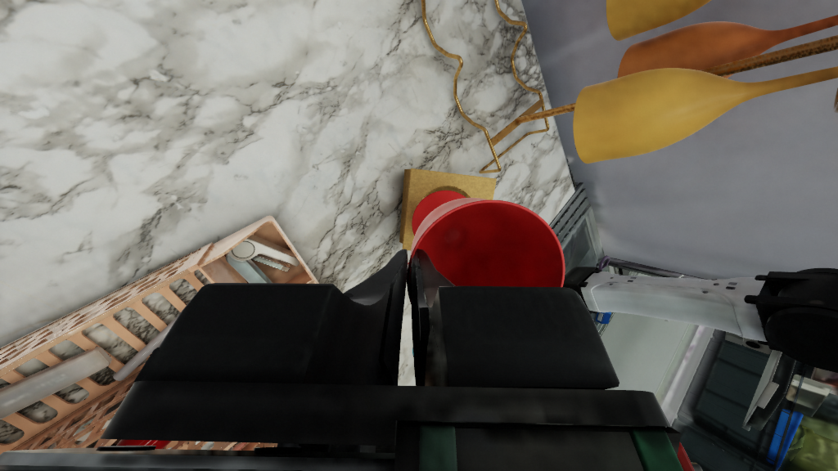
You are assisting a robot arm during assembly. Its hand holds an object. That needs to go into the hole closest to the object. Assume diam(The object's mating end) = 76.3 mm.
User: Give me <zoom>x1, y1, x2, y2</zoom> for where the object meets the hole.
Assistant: <zoom>360, 110, 540, 290</zoom>
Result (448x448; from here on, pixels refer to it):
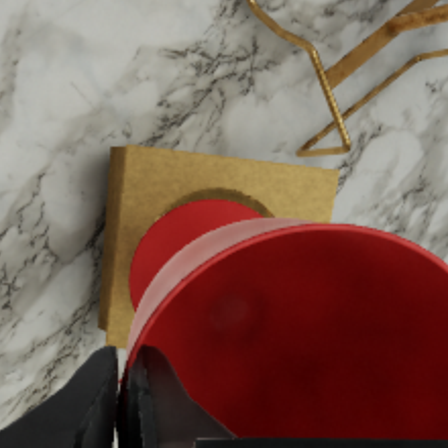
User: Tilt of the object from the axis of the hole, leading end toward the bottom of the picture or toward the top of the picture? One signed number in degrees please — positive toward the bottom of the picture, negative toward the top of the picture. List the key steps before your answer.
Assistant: Leading end at (210,281)
50 mm back along its center line: (227,304)
If it were straight, that would be at (227,304)
The difference has a component of 0.1 px toward the bottom of the picture
At about 2.5 px/mm, that's 0.1 / 2.5 = 0.0 mm
Its tail end leans asin(0.0 / 50) = 0° that way
=> 0
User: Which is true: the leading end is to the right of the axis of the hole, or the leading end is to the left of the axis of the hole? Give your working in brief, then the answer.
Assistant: Leading end at (210,281), hole at (215,262)
Gap along the axis ≈ 53.3 mm
Pushed straight in, it lands at (197,263)
Its miss has a component of 17.4 px to the left
Scale that way ≈ 1.81 px/mm
Offset = 17.4 / 1.81 = 9.6 mm
=> Left
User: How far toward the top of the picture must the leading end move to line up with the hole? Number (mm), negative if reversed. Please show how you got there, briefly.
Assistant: Leading end at (210,281), hole at (215,262)
Gap along the axis ≈ 53.3 mm
Pushed straight in, it lands at (197,263)
Its miss has a component of 1.1 px toward the bottom of the picture
Scale that way ≈ 1.8 px/mm
Offset = 1.1 / 1.8 = 0.6 mm
=> 0.6
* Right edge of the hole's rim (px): (288,262)
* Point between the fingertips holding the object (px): (129,342)
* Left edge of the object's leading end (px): (128,282)
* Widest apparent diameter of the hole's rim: 148 px
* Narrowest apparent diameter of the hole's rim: 143 px
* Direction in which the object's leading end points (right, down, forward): [-0.04, -0.23, 0.97]
